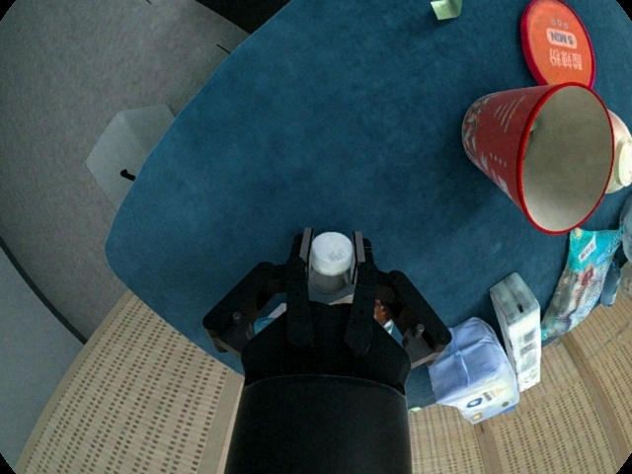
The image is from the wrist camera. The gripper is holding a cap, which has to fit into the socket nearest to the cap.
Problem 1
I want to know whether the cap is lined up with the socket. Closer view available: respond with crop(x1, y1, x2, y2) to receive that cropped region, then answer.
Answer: crop(290, 240, 390, 340)
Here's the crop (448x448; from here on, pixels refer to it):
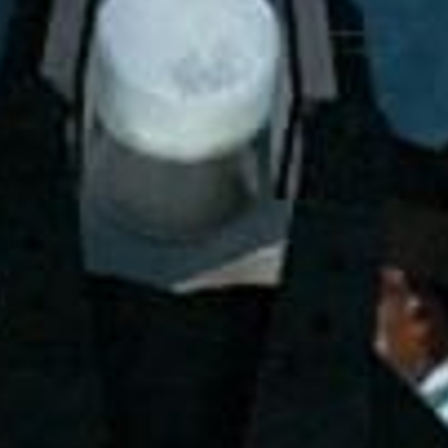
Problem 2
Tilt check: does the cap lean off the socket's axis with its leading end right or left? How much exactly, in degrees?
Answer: Right, 1°
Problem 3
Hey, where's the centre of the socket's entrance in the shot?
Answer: (174, 169)
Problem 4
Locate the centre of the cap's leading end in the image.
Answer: (182, 90)
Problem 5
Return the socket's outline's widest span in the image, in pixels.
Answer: 170 px
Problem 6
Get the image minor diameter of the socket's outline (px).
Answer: 132 px
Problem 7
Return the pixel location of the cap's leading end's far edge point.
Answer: (189, 25)
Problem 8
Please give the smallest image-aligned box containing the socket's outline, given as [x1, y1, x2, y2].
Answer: [88, 106, 258, 239]
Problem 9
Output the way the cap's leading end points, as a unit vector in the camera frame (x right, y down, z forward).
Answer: [-0.01, 0.70, 0.71]
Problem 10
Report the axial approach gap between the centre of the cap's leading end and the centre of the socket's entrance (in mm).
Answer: 21.9 mm
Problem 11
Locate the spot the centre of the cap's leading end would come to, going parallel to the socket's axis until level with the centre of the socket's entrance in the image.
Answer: (174, 170)
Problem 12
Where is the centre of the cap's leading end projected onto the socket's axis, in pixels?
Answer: (182, 89)
